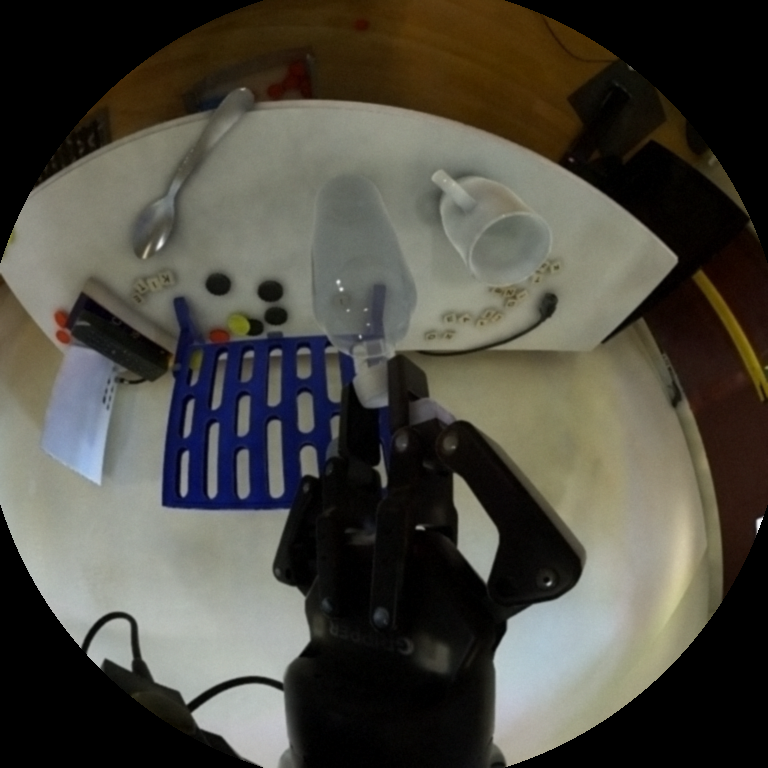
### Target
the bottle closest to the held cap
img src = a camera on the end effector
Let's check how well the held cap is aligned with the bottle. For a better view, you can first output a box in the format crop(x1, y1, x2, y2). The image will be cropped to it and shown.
crop(330, 340, 430, 440)
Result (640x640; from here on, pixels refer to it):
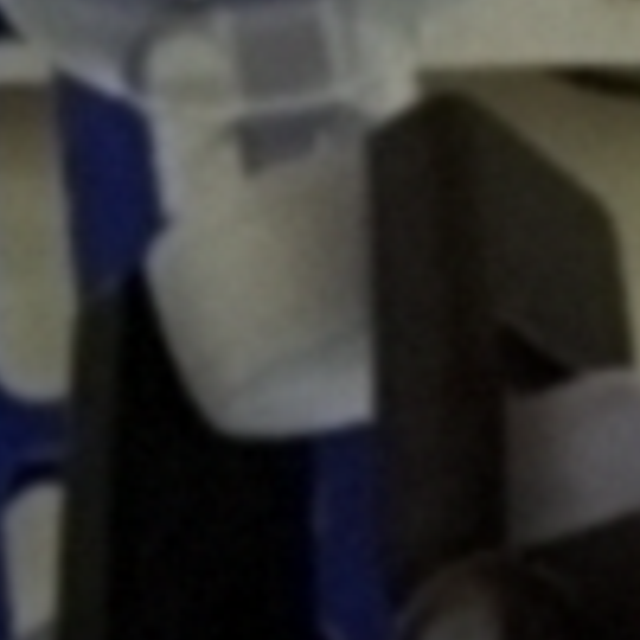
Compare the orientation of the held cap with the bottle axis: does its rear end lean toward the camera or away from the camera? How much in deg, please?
9° away
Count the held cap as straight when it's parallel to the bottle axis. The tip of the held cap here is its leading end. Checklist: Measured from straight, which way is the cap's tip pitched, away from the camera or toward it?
The tip is pitched 9° toward the camera.
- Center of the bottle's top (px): [291, 172]
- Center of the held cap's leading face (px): [321, 223]
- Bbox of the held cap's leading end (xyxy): [145, 137, 493, 298]
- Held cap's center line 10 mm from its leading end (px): [356, 341]
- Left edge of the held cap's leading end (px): [147, 273]
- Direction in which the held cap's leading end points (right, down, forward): [-0.27, -0.91, 0.32]
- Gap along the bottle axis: 5 mm
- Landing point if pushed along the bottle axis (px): [310, 167]
